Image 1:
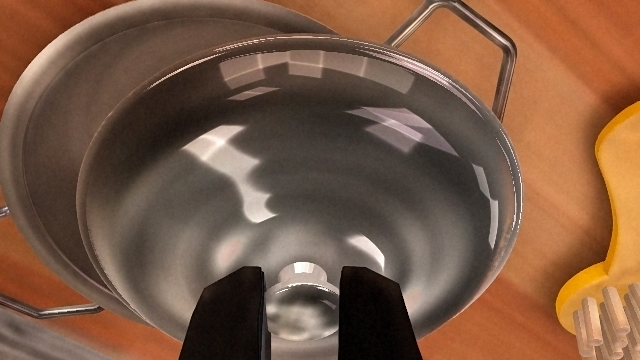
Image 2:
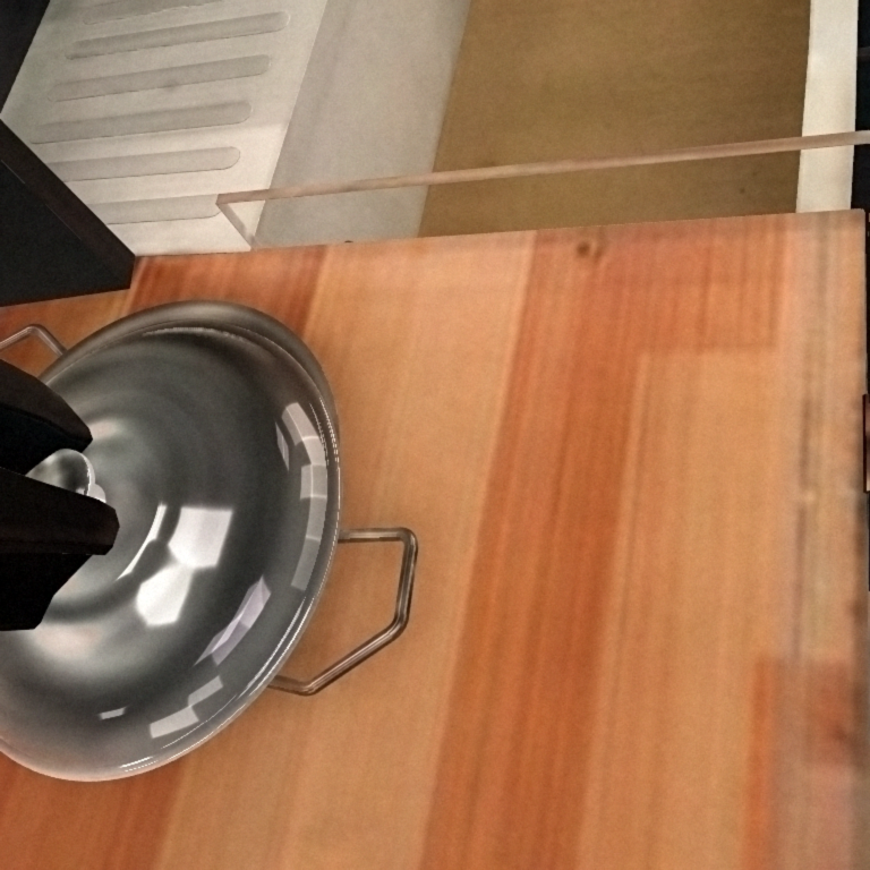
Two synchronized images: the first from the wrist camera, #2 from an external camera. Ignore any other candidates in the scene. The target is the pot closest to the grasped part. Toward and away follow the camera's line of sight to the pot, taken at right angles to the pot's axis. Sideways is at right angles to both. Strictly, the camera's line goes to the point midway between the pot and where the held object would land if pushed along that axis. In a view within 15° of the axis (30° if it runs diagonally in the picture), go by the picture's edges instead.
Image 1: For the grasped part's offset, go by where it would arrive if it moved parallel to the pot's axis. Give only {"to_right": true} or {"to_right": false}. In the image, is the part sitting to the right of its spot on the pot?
{"to_right": true}
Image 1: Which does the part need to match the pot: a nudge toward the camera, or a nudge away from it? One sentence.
It needs a nudge away from the camera.
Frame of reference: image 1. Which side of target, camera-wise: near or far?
Near.
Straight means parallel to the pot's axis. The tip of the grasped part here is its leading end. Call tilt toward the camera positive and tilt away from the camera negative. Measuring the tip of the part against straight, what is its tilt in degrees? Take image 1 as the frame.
+3°
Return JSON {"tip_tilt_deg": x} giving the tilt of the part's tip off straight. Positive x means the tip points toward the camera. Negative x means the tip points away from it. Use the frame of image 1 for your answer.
{"tip_tilt_deg": 3}
